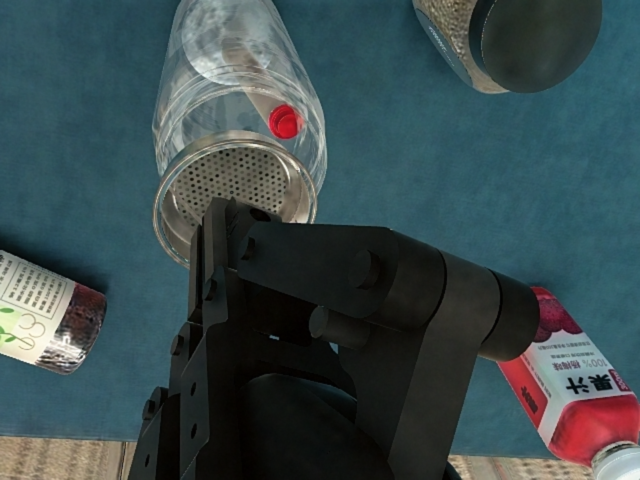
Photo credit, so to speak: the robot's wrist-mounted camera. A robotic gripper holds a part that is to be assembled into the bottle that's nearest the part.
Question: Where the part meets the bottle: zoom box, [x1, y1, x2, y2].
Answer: [100, 30, 410, 340]
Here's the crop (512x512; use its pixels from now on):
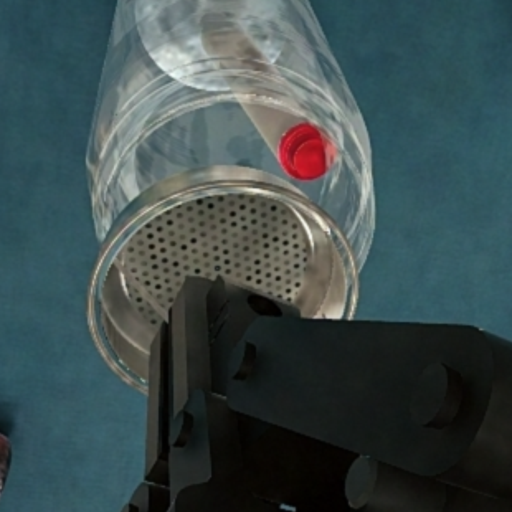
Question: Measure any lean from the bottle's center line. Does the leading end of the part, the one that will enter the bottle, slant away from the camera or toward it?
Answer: toward
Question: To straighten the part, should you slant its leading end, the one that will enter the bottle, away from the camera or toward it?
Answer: away
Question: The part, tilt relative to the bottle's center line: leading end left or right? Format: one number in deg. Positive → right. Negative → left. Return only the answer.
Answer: -6
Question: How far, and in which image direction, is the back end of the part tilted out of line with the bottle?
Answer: 6° to the right
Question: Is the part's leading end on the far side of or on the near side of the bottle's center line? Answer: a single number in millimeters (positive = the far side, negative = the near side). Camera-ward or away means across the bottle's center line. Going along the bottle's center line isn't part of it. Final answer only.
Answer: 1
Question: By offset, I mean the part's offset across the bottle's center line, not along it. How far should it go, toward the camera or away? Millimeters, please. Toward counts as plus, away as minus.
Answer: +1 mm
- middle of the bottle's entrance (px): [238, 226]
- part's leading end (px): [217, 267]
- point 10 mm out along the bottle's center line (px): [241, 247]
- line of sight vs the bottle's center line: 26 degrees
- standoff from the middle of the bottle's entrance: 16 mm
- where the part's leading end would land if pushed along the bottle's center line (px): [214, 231]
